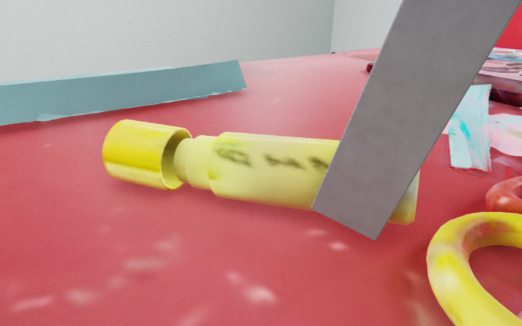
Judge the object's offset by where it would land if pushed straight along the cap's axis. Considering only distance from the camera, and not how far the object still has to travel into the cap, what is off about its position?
It is too far from the camera
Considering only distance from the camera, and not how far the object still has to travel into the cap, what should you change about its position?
Move it closer to the camera
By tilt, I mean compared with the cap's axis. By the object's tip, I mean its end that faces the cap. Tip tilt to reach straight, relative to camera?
3° toward the camera.
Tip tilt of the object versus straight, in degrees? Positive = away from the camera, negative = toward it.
+3°
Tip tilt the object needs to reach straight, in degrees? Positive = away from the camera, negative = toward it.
-3°
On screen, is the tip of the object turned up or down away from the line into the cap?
down
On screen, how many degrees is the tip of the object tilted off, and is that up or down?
3°, down
